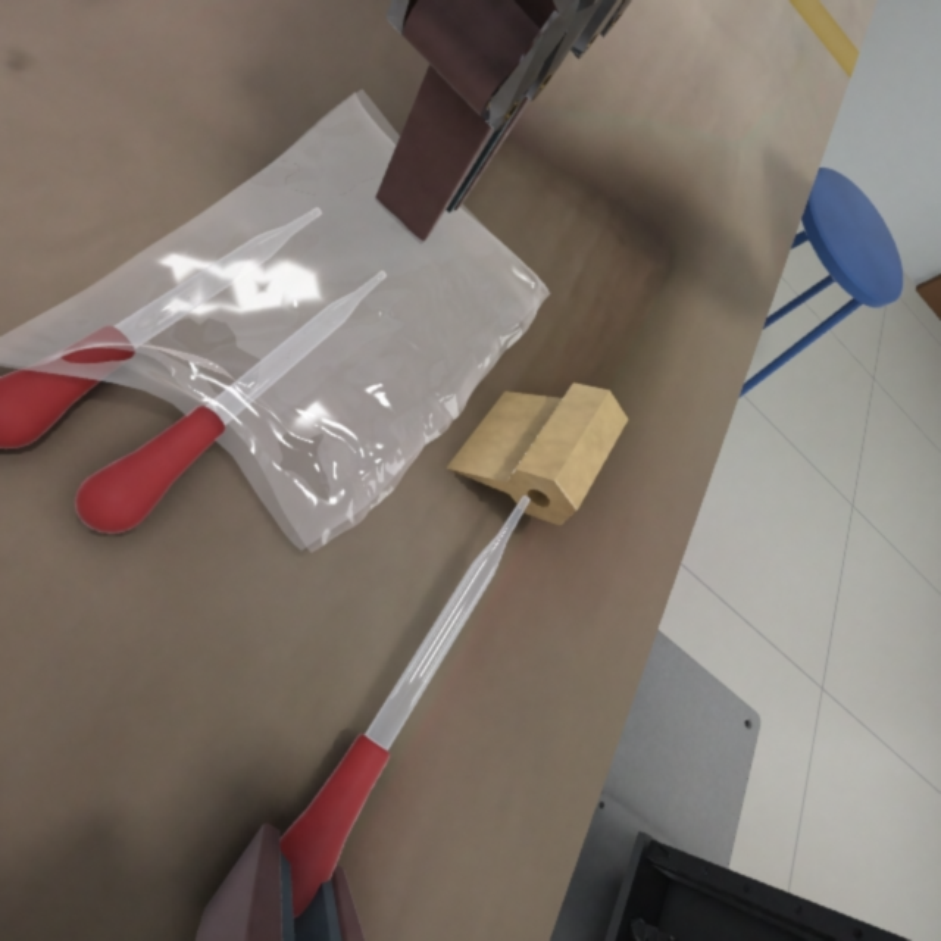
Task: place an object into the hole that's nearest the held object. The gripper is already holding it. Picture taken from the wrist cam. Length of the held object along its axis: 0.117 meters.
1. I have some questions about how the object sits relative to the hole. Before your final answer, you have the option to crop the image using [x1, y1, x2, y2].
[430, 450, 580, 600]
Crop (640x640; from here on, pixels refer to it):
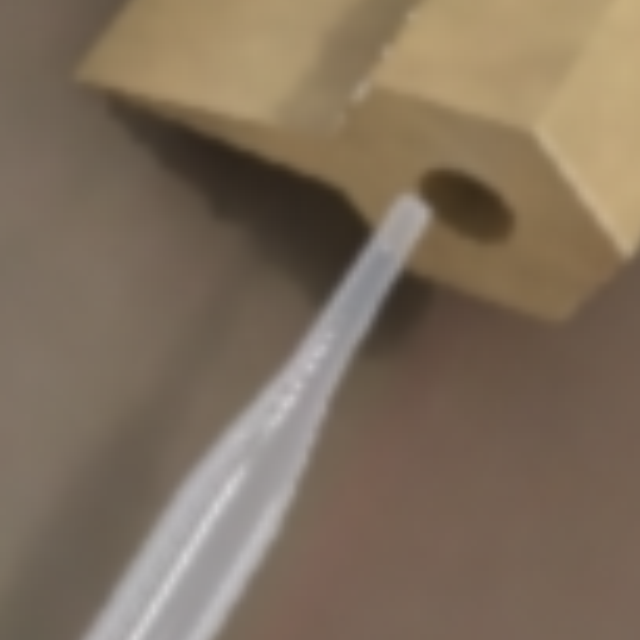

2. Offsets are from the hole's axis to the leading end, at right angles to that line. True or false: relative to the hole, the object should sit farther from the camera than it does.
False

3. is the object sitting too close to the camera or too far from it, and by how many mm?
too far from the camera, 2.2 mm

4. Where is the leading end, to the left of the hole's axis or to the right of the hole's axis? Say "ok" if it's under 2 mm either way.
left

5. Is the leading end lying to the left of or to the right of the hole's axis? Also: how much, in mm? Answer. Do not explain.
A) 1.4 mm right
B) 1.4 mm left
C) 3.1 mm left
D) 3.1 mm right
C

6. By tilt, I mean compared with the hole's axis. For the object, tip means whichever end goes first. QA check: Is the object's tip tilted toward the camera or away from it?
The tip is tilted 7° toward the camera.

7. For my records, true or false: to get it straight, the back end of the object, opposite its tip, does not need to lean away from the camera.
True

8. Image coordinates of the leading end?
(414, 207)

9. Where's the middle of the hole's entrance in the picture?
(466, 206)

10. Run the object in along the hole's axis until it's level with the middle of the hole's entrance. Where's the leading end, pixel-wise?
(420, 197)
